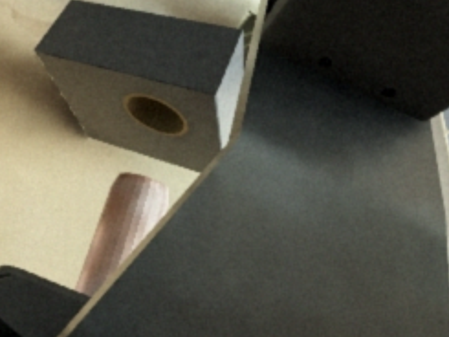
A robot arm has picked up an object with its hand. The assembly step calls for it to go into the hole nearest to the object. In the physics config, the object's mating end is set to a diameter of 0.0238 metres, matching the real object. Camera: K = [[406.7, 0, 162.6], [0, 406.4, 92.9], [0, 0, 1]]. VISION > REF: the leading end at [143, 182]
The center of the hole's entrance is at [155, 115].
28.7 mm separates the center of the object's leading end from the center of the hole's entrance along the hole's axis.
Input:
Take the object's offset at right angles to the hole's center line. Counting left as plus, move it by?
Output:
7.4 mm

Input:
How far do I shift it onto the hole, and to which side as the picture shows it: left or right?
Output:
7.4 mm to the left

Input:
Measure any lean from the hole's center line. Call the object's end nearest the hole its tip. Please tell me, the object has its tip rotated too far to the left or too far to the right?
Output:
Too far to the left.

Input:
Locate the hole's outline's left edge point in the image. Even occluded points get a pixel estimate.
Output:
[126, 102]

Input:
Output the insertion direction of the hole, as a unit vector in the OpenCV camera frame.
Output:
[0.39, -0.78, 0.49]

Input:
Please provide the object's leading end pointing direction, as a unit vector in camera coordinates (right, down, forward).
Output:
[0.25, -0.85, 0.47]

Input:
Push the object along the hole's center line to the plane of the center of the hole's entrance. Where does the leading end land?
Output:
[170, 123]

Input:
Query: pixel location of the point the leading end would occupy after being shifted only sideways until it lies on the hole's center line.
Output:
[126, 174]

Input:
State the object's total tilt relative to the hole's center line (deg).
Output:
9°
